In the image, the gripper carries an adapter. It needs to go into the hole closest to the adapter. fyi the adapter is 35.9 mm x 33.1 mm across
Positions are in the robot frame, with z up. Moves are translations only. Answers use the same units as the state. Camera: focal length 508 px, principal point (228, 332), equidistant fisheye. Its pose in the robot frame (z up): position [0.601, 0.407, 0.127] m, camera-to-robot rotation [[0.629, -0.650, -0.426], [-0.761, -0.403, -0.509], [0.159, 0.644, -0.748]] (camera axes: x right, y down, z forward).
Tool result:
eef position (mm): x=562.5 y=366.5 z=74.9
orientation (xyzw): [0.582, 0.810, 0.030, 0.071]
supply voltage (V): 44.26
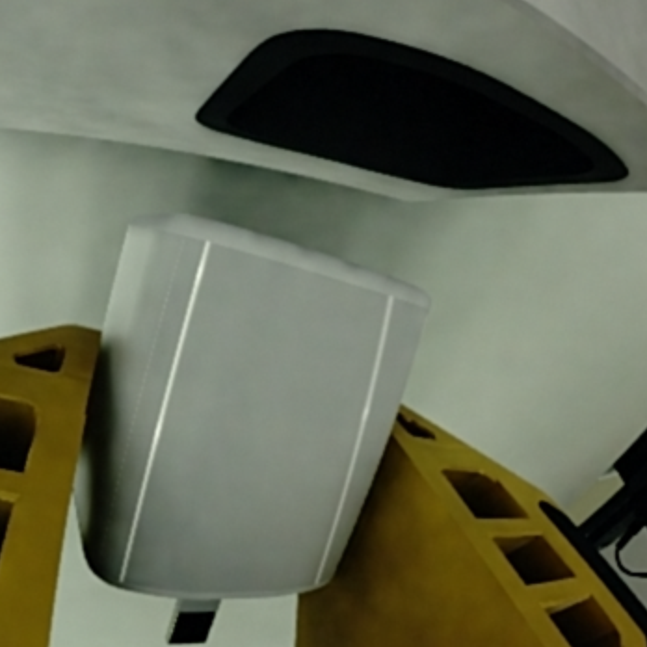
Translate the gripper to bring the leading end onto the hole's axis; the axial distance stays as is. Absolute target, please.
x=571.7 y=358.6 z=83.8
